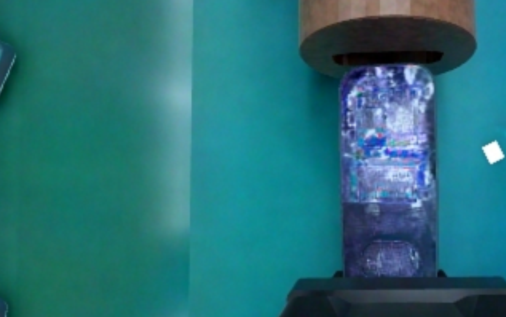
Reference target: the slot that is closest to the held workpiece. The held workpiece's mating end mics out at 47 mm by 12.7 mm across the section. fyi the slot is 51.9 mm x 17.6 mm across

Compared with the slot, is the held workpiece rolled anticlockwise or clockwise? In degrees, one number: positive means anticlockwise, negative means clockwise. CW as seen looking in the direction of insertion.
+8

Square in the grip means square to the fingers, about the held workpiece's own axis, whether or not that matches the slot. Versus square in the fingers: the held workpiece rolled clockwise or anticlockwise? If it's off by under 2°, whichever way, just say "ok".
Anticlockwise

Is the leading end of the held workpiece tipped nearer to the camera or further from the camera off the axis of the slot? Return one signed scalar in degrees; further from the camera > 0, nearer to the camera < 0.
-4

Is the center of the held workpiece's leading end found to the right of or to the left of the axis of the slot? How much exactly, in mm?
0.3 mm left

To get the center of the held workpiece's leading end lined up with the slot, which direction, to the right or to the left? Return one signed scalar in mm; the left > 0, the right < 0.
-0.3

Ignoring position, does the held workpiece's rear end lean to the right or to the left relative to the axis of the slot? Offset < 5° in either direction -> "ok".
ok
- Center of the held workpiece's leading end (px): (387, 66)
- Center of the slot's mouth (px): (387, 58)
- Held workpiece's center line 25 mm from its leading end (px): (387, 117)
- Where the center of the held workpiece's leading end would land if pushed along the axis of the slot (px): (387, 60)
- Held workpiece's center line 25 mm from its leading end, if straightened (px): (388, 117)
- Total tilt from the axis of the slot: 4°
